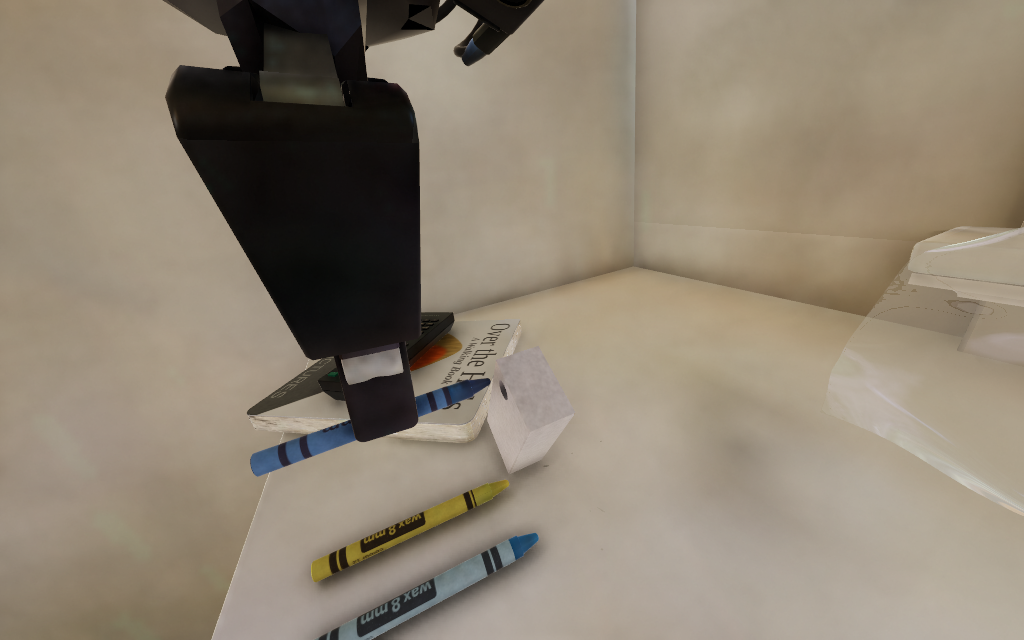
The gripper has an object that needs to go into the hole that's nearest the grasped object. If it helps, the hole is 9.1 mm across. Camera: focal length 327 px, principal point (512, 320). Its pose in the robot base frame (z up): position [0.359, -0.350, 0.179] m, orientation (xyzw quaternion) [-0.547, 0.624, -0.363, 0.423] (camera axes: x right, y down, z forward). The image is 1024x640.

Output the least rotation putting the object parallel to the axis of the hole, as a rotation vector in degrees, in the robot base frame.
[0, 0, -1]
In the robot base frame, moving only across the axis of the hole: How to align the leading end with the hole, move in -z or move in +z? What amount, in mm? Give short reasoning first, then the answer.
Move down in the image ≈ 5.6 mm, along [-0.52, -0.20, -0.83]
Move away from the camera ≈ -1.0 mm, along [0.77, 0.30, -0.56]
z: 5.6 × -0.83 + -1.0 × -0.56 = -4.1 mm
So: -z, 4.1 mm
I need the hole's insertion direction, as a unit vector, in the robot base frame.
[0.36, -0.93, 0.00]
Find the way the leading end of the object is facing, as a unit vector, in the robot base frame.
[0.38, -0.92, 0.00]
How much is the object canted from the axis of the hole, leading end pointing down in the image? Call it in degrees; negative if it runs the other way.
-1
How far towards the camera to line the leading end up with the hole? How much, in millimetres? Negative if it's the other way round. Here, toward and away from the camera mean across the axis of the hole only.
1.0
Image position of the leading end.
(490, 380)
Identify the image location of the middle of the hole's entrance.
(503, 390)
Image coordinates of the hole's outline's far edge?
(500, 390)
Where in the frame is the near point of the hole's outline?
(505, 389)
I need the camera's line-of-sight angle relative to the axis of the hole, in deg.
76 degrees
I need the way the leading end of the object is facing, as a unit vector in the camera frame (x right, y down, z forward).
[0.90, -0.27, 0.34]
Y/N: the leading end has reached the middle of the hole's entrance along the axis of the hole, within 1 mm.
No
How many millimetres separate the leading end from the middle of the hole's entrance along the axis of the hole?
3.7 mm
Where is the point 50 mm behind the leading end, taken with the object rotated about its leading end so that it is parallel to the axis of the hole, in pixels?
(367, 423)
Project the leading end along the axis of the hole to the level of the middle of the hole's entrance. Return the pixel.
(498, 377)
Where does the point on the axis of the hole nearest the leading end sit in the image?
(495, 393)
